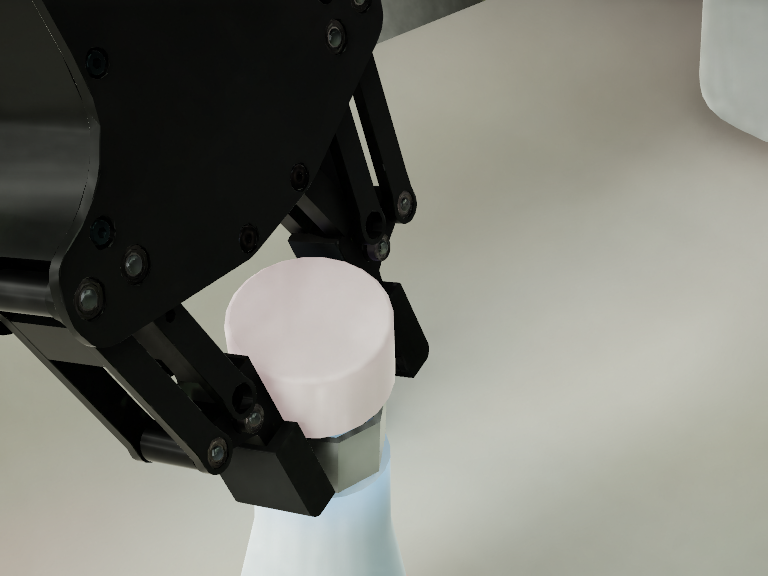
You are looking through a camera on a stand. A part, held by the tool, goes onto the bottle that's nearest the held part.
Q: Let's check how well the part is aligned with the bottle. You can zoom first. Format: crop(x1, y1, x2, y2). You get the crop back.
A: crop(200, 280, 450, 530)
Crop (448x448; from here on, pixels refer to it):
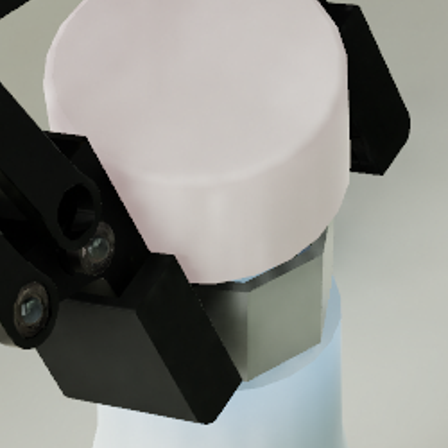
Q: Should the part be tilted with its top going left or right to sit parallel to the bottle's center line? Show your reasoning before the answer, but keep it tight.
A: Leading end at [204, 165]
10 mm back along its center line: [199, 103]
If it were straight, that would be at [203, 91]
The difference has a component of 4.9 px left
At about 10.01 px/mm, that's 4.9 / 10.01 = 0.5 mm
Its top leans asin(0.5 / 10) = 3° that way, so its leading end points right
=> right
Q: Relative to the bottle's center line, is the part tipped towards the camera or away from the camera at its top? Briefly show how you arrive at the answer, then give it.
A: If it were straight, the part would be seen about 48° from end-on
It's seen about 39° from end-on
Its top leans 48 - 39 = 9° towards the camera, so its leading end points away from the camera
=> towards
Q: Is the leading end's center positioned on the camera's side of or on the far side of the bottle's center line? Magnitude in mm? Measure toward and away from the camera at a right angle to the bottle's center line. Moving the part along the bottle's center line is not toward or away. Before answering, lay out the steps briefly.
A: Leading end at [204, 165], bottle at [219, 211]
Gap along the axis ≈ 5.7 mm
Pushed straight on, it lands at [204, 207]
Its miss has a component of 3.8 px away from the camera
Scale that way ≈ 6.53 px/mm
Offset = 3.8 / 6.53 = 0.6 mm
=> 0.6 mm to the far side
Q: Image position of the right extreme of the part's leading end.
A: [350, 160]
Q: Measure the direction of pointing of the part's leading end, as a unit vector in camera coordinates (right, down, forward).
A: [0.02, 0.67, 0.75]
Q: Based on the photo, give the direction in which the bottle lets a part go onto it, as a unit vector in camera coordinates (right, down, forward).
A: [-0.02, 0.78, 0.62]
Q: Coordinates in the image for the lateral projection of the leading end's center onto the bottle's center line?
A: [219, 169]
